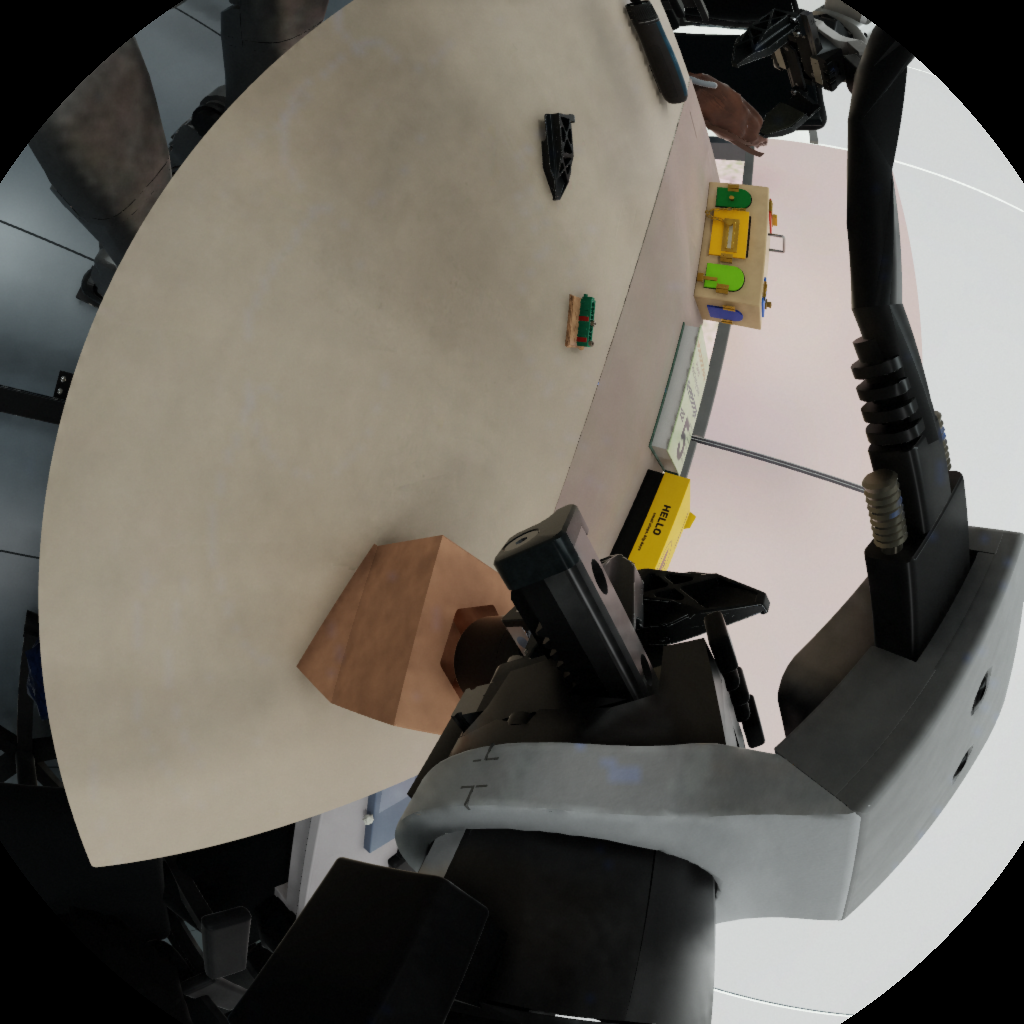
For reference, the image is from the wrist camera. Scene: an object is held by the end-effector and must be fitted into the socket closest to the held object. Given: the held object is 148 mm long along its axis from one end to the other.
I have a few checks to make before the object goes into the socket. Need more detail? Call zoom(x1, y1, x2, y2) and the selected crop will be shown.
zoom(400, 460, 940, 1000)
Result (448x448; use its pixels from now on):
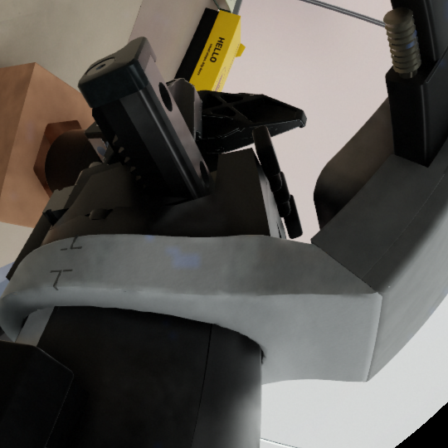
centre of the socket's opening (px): [66, 161]
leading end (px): [75, 167]
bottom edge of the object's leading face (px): [72, 203]
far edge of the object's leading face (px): [103, 168]
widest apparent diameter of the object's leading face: 74 px
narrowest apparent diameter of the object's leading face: 59 px
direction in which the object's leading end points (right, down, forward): [-0.65, 0.23, 0.72]
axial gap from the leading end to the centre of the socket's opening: 8.8 mm
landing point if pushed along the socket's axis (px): [64, 166]
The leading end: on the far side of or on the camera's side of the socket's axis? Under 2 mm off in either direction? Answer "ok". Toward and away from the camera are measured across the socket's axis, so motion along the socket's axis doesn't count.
ok
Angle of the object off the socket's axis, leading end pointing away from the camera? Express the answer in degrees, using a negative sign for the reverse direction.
13
